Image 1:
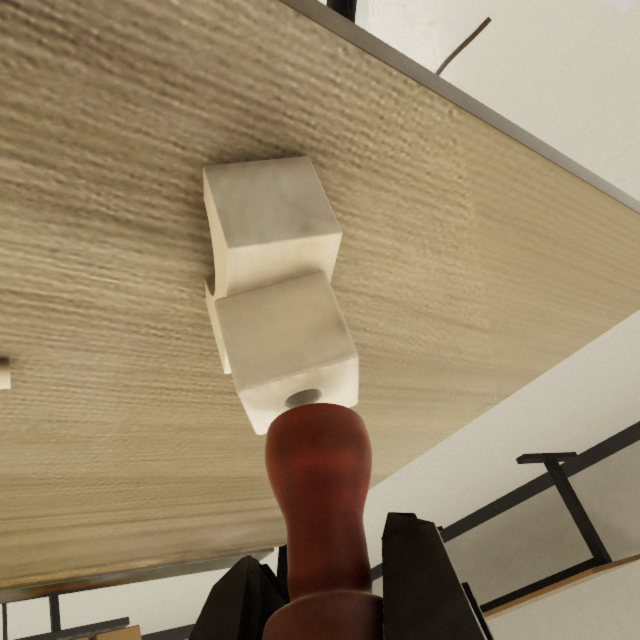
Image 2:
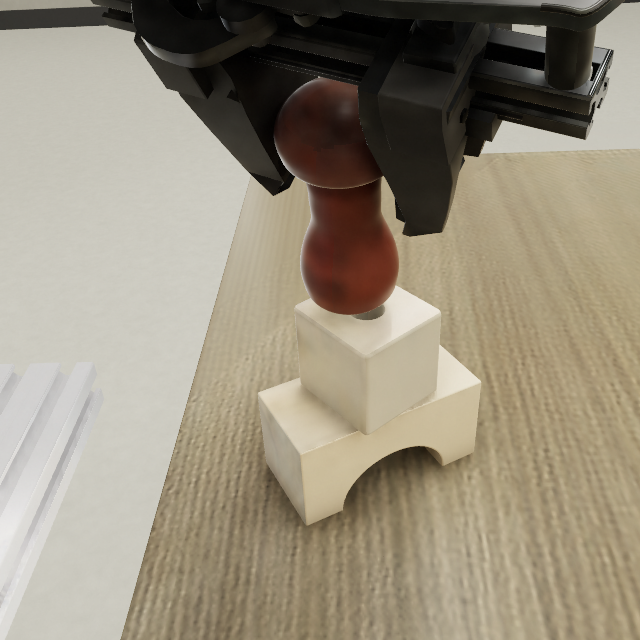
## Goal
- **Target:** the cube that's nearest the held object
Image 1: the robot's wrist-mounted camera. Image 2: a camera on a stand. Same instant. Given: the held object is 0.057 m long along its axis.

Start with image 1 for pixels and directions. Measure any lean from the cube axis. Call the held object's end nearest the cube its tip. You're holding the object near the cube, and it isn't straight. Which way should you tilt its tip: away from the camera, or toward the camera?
toward
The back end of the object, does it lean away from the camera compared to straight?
No
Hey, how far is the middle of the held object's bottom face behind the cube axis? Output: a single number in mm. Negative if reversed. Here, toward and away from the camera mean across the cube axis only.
-6
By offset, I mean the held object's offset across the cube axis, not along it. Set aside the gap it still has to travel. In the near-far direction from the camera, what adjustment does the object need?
Move it farther from the camera.
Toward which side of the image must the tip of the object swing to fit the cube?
Left
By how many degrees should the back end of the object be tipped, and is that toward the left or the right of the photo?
11°, toward the right.
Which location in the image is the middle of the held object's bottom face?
(316, 430)
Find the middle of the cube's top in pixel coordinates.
(304, 400)
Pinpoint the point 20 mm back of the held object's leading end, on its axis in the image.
(323, 508)
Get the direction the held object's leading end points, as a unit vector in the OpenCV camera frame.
[-0.08, -0.72, 0.69]
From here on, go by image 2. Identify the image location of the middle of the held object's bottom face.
(350, 280)
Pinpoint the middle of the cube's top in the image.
(367, 307)
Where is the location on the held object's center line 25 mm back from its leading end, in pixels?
(345, 209)
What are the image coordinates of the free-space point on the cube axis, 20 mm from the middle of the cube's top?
(366, 243)
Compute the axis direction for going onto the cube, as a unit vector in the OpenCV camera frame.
[0.05, 0.82, 0.57]
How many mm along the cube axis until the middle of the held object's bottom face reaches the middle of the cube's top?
11 mm
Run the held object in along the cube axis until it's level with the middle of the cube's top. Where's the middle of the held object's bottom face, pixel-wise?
(351, 315)
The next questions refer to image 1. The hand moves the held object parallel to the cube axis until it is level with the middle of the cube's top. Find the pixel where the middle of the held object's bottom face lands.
(303, 391)
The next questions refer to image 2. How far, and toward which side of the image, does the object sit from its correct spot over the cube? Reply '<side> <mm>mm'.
left 4mm
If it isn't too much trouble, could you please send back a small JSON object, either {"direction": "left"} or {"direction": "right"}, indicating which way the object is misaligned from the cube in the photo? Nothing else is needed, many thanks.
{"direction": "left"}
